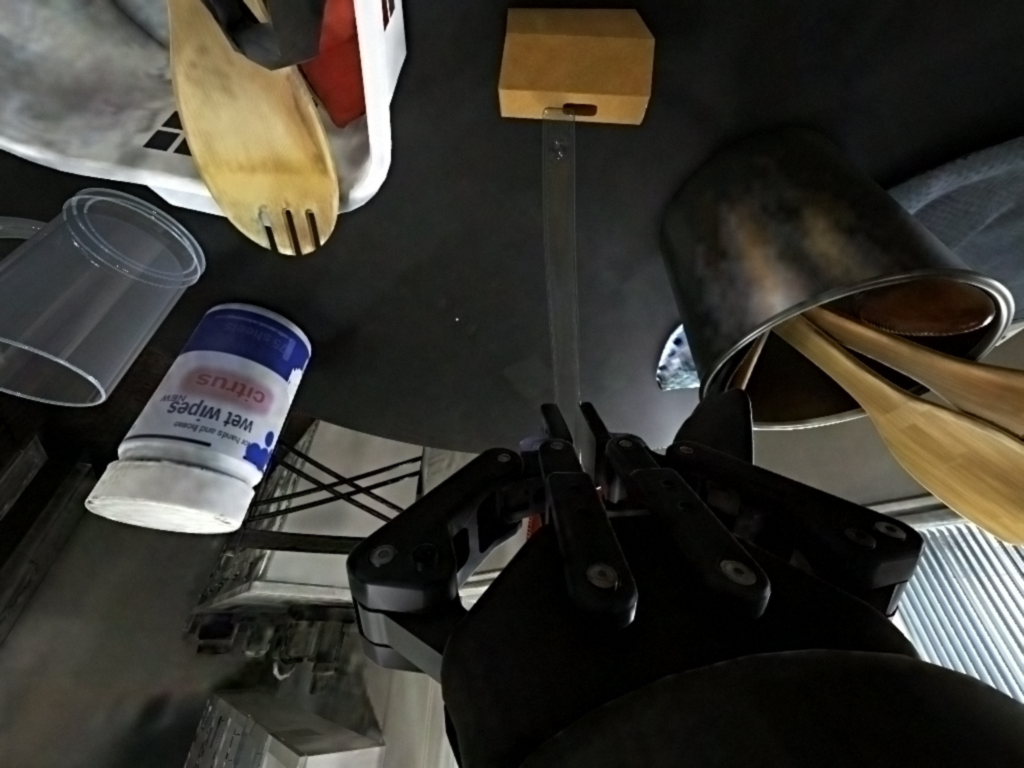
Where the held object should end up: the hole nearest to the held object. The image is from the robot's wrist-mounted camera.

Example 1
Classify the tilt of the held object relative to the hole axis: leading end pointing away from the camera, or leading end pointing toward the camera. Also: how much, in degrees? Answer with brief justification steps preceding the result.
If it were straight, the held object would be seen about 45° from end-on
It's seen about 48° from end-on
Its rear end leans 48 - 45 = 3° away from the camera, so its leading end points toward the camera
Final answer: 3 degrees toward
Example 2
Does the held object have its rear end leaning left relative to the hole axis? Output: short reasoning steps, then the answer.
Leading end at (558, 110)
50 mm back along its center line: (560, 207)
If it were straight, that would be at (547, 203)
The difference has a component of 13.0 px right
At about 2.11 px/mm, that's 13.0 / 2.11 = 6.2 mm
Its rear end leans asin(6.2 / 50) = 7° that way, so its leading end points left
Final answer: No
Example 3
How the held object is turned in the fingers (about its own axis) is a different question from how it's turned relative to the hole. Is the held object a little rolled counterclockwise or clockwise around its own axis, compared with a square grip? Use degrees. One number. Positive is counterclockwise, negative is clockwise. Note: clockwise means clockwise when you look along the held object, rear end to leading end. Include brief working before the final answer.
Across its leading end, its midline runs from (543, 109) to (574, 111)
Square in the fingers, that would run from (543, 110) to (574, 111)
So it's rolled about 1° clockwise
Final answer: -1
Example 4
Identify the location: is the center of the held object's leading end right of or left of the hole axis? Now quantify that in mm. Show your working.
Leading end at (558, 110), hole at (579, 109)
Gap along the axis ≈ 1.5 mm
Pushed straight in, it lands at (559, 108)
Its miss has a component of 20.8 px left
Scale that way ≈ 2.04 px/mm
Offset = 20.8 / 2.04 = 10.2 mm
Final answer: 10.2 mm left
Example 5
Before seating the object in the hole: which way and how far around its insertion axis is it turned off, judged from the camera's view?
clockwise 7°
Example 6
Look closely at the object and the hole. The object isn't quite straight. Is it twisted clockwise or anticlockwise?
clockwise
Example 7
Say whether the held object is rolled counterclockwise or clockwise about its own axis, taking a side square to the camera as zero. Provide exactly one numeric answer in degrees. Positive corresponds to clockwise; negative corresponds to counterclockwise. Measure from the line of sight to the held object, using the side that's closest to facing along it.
+12
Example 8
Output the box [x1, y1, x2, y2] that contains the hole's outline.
[562, 103, 597, 116]
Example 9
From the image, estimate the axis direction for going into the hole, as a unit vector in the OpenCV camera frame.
[0.12, -0.98, 0.14]
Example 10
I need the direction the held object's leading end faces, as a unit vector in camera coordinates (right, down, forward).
[-0.01, -0.99, 0.10]
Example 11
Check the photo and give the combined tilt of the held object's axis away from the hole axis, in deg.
8
